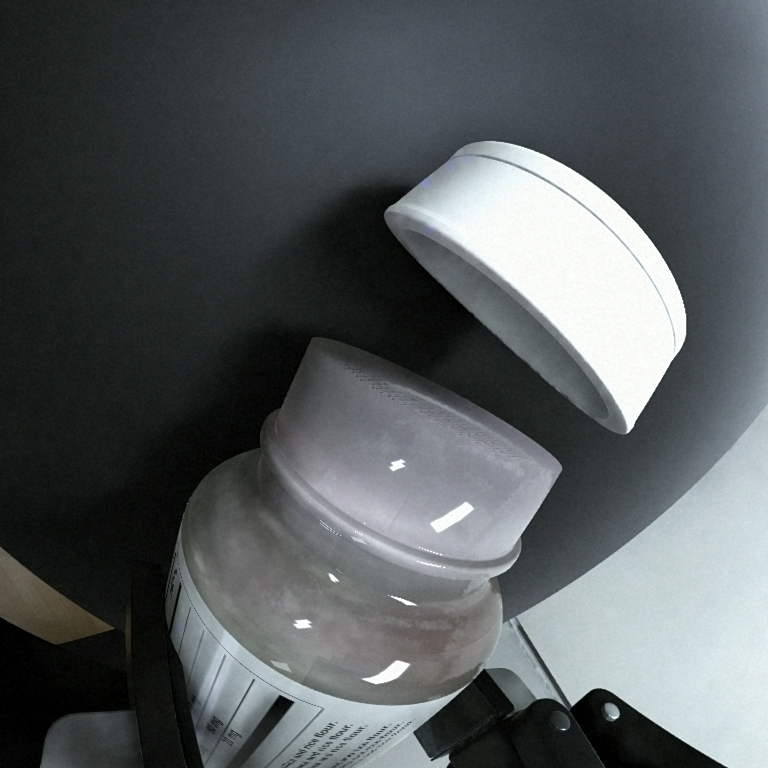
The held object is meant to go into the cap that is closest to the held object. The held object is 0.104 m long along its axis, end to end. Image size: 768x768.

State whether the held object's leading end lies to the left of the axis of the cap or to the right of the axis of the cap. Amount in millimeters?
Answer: Right, 0.2 mm
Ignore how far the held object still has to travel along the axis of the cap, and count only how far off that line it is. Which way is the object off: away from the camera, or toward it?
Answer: toward
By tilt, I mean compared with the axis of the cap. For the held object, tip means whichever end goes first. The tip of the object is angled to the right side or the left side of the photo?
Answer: It is angled to the left side.
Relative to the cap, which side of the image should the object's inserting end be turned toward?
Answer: Right
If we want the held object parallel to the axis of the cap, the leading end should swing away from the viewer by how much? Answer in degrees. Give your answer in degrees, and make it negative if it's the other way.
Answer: -0.9
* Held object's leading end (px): x=440, y=398
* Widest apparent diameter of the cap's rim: 280 px
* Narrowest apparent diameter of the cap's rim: 40 px
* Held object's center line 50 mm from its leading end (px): x=300, y=643
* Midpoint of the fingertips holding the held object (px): x=278, y=605
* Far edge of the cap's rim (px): x=496, y=334
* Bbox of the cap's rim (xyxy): [401, 228, 608, 418]
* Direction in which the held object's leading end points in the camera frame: [0.44, -0.89, -0.15]
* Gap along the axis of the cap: 12.6 mm
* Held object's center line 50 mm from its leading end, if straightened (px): x=243, y=595
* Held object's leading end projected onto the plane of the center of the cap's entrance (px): x=506, y=324
